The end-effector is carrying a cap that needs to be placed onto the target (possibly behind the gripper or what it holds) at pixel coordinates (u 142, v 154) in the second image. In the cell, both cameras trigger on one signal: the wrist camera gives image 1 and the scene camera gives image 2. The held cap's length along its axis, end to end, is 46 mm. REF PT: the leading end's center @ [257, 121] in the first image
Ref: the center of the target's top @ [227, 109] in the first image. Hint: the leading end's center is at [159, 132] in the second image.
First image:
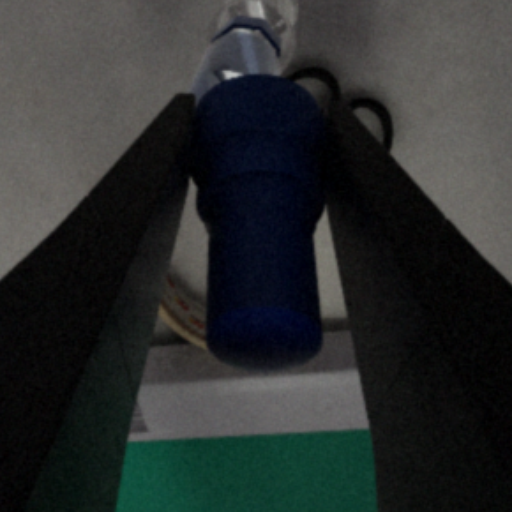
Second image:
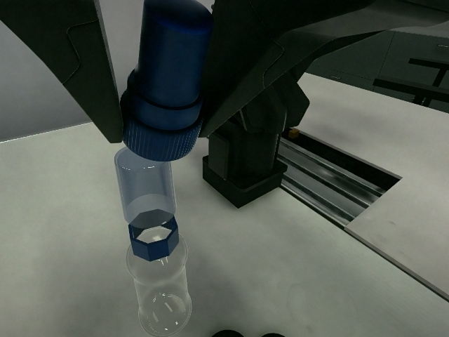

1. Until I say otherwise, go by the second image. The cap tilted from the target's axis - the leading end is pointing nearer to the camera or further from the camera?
Further

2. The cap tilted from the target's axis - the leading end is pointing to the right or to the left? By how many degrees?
10 deg left

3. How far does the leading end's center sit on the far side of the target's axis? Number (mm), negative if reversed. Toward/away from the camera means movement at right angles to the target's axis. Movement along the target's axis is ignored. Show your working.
The second image: leading end at [159, 132], target at [142, 154]
The first image: leading end at [257, 121], target at [227, 109]
Let g be the gap along the axis, d the offset away from the second image's camera, and s the offset to the right in the second image
s ≈ 7.3 mm
In the second image it looks 7.3 mm out along the axis: 0.86 g + 0.51 d - 0.02 s = 7.3
In the first image it looks 0.3 mm out along the axis: 0.41 g - 0.91 d - 0.1 s = 0.3
Solving: g = 7.4 mm, d = 2.2 mm
Final answer: +2.2
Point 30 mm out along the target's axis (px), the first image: [205, 176]
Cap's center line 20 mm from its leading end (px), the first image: [259, 200]
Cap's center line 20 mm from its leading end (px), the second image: [166, 89]
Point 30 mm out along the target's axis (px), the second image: [129, 72]
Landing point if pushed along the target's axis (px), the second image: [161, 149]
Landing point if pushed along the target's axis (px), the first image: [260, 107]

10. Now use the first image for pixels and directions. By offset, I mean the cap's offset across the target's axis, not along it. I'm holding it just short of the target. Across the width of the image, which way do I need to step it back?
To the left.

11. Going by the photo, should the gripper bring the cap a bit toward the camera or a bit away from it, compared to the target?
A bit away from the camera, 2.5 mm.

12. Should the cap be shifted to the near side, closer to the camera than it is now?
No
